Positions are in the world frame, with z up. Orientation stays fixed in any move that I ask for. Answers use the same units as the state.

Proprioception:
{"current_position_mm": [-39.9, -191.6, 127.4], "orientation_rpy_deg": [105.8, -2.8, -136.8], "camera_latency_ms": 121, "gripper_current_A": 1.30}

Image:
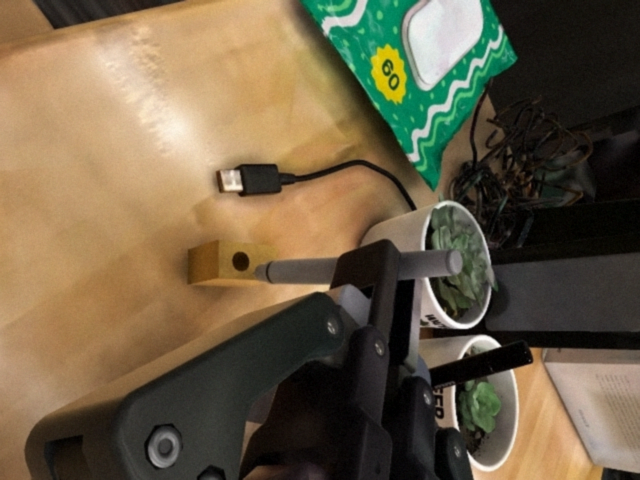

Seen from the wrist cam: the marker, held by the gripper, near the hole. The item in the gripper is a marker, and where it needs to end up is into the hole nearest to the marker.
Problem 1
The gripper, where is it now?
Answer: [-39.9, -191.6, 127.4]
